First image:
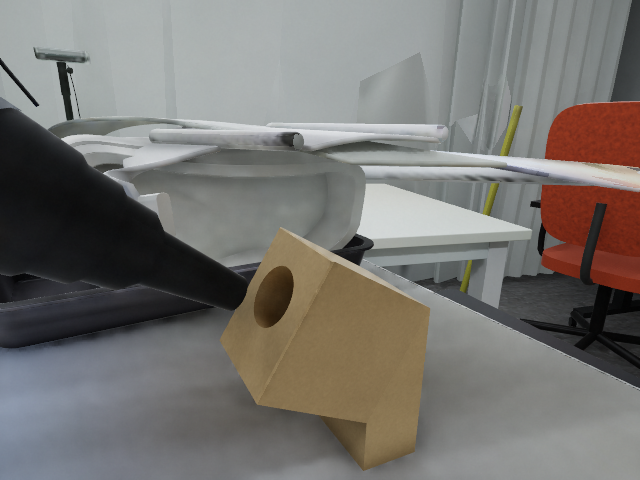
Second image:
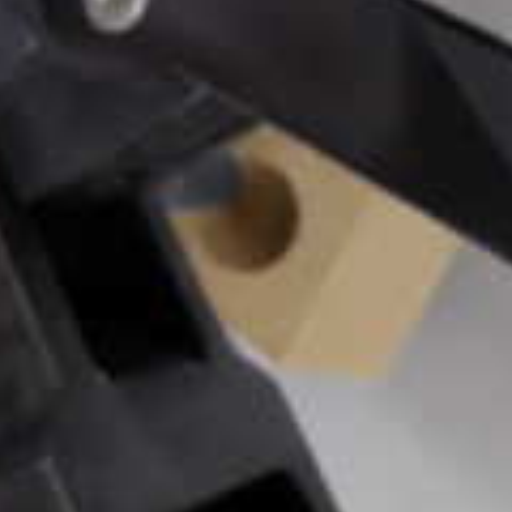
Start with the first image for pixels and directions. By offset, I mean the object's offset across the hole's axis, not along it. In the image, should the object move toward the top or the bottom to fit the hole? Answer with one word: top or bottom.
top
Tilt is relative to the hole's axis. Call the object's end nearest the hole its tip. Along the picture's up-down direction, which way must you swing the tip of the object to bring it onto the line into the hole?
Upward
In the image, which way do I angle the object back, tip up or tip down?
Tip up
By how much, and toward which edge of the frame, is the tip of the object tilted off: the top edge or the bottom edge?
3° toward the bottom edge
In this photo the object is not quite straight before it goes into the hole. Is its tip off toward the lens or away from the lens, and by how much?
Away from the lens, 4°
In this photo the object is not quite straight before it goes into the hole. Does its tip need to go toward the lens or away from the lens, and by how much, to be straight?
Toward the lens, 4°
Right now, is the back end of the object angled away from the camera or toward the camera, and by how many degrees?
Toward the camera, 4 degrees
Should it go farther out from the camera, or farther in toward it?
Farther in toward the camera, 4.1 mm.
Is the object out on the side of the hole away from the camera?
Yes
